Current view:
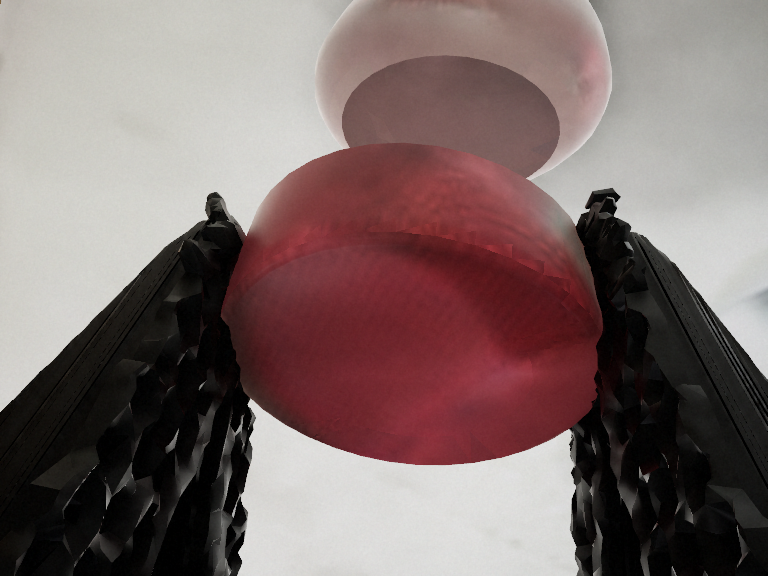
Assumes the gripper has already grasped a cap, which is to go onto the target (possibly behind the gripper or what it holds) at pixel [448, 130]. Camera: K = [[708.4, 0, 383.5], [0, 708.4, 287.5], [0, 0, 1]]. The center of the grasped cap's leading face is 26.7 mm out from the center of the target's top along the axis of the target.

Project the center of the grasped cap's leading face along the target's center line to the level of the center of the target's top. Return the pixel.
(444, 133)

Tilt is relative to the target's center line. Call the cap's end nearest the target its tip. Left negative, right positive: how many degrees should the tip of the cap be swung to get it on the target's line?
4°

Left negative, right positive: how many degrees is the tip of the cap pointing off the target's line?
-4°

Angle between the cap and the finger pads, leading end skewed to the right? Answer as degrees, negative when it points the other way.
1

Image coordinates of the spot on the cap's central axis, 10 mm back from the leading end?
(408, 340)

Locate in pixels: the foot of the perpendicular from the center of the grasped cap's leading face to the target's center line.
(420, 266)

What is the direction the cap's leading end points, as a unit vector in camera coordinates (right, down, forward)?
[0.10, -0.66, 0.74]

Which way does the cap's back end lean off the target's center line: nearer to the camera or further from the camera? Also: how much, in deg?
Nearer, 2°

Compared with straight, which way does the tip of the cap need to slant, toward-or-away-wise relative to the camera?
Toward the camera

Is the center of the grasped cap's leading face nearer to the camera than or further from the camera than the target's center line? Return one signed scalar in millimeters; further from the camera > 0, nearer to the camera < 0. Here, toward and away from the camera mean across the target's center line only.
0.6

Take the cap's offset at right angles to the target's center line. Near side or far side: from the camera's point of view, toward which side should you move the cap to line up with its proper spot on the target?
Near side
